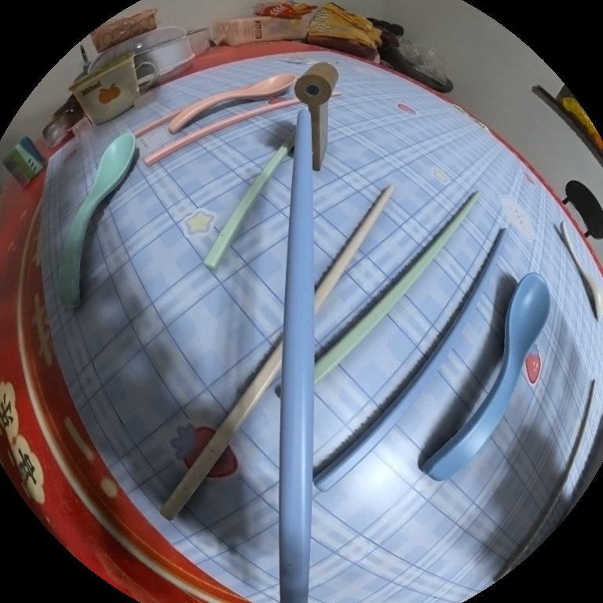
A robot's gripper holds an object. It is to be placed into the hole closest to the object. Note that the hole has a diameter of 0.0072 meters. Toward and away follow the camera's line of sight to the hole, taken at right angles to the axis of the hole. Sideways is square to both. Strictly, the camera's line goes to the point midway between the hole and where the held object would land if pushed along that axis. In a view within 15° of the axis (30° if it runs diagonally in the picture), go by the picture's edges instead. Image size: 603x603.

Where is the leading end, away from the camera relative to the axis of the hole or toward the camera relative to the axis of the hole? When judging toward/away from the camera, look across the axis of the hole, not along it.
Toward
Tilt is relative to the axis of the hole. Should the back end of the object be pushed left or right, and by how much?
Left, 11°
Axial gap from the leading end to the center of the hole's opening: 36 mm
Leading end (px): (304, 110)
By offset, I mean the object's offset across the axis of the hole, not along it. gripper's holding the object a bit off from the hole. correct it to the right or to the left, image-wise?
to the left
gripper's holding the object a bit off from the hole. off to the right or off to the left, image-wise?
to the right
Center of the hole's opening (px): (312, 90)
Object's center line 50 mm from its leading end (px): (302, 188)
